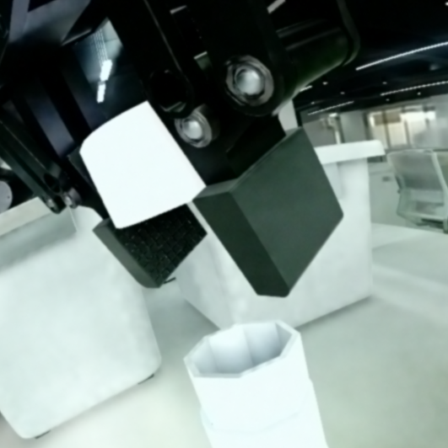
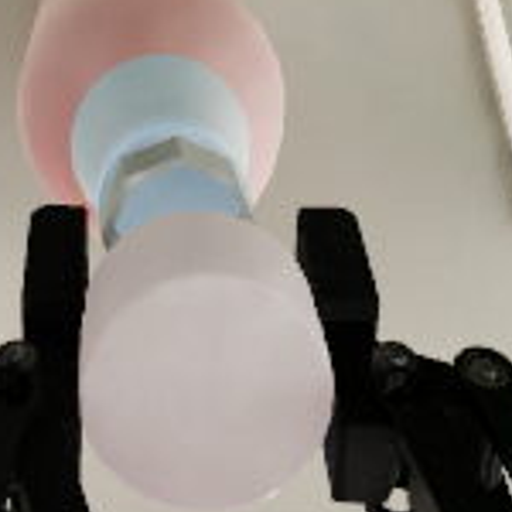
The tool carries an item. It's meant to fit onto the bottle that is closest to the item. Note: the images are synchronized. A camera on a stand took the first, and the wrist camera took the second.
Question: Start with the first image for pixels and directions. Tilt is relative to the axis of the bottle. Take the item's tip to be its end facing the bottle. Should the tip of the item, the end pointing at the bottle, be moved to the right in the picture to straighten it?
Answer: No

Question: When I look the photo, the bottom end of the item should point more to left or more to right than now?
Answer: left

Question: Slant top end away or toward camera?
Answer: away
